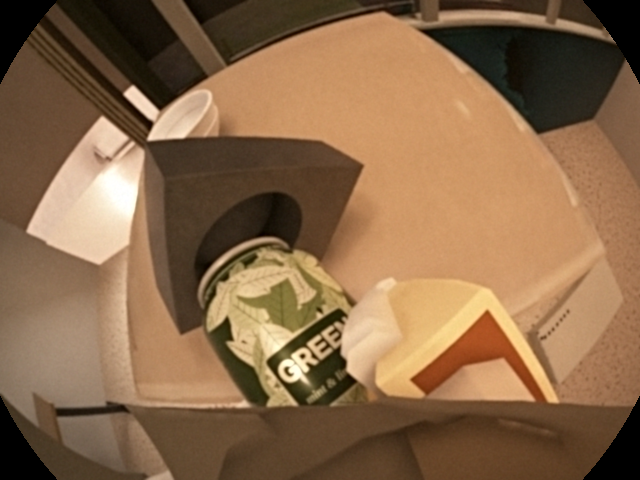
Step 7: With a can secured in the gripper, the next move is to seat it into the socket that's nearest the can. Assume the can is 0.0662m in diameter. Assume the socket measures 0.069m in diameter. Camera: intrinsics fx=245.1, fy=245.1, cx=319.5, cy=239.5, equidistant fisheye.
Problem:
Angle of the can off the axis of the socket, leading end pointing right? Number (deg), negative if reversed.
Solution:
3.4

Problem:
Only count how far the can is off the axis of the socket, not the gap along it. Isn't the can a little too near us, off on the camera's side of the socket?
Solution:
No

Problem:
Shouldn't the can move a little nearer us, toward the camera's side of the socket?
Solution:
Yes
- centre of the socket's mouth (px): (253, 249)
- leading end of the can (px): (246, 278)
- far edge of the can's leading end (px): (262, 294)
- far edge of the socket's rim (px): (271, 273)
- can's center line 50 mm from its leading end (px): (306, 356)
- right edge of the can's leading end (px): (287, 246)
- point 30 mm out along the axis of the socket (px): (288, 287)
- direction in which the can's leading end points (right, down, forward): [-0.64, -0.63, 0.44]
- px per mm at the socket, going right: 1.9
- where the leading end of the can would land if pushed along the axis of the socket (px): (236, 266)
